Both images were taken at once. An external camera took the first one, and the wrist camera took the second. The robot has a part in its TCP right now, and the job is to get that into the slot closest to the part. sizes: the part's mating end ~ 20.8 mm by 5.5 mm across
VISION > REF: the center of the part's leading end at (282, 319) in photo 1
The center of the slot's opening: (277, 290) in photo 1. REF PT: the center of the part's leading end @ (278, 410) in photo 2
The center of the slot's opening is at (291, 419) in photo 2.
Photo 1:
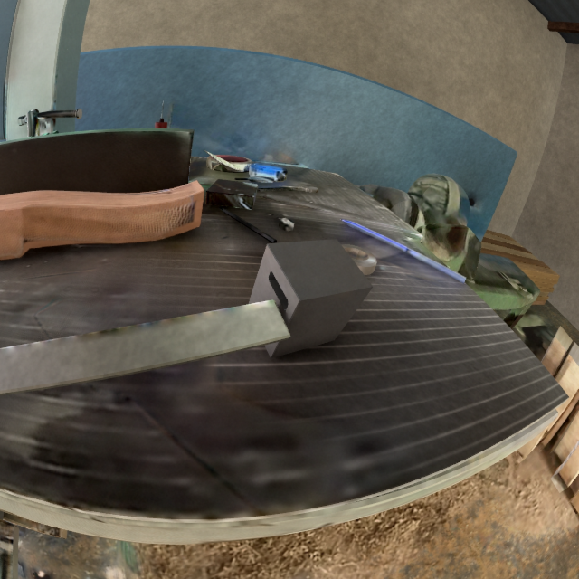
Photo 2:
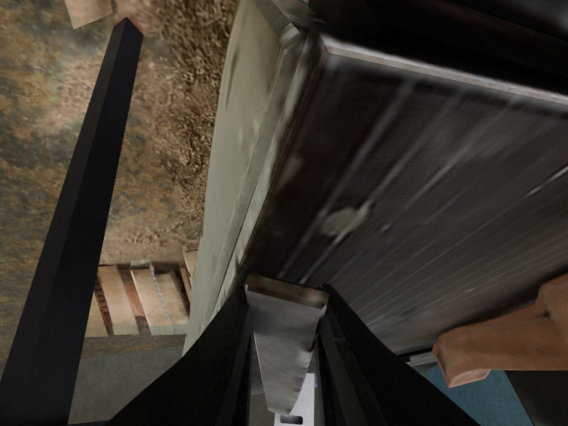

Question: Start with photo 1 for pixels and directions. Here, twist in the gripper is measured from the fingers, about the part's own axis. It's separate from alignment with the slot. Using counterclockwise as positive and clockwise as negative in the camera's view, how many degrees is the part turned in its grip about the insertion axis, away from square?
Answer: -16°
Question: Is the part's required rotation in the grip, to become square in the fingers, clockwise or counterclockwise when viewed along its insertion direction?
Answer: Counterclockwise
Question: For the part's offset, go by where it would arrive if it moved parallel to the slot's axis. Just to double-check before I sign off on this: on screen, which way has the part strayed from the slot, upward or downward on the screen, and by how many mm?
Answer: Downward, 14 mm
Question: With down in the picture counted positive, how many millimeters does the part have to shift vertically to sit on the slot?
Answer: -14 mm
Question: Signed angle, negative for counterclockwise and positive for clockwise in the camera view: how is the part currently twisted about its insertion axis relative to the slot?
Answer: 11°
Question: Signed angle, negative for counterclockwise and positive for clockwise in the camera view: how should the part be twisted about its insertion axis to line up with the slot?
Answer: -11°
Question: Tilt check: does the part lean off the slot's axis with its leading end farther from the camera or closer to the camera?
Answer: Closer
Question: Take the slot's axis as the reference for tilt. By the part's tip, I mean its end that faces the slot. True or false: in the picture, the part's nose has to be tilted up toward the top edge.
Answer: False
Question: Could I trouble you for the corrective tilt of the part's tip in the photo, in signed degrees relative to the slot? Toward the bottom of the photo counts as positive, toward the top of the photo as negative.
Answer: +2°
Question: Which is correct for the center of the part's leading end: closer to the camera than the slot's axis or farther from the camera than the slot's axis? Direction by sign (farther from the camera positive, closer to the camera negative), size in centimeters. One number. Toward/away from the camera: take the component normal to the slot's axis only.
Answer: -0.2
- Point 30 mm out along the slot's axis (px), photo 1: (219, 299)
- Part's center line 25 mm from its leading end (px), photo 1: (233, 330)
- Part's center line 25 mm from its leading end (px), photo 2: (278, 407)
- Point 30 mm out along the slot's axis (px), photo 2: (292, 419)
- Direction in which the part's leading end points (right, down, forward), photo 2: [-0.02, 0.62, 0.78]
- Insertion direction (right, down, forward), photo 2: [0.00, 0.56, 0.83]
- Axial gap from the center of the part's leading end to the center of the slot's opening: 0.1 cm
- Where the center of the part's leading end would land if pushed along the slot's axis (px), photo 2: (278, 410)
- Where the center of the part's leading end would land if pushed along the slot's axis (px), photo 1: (285, 318)
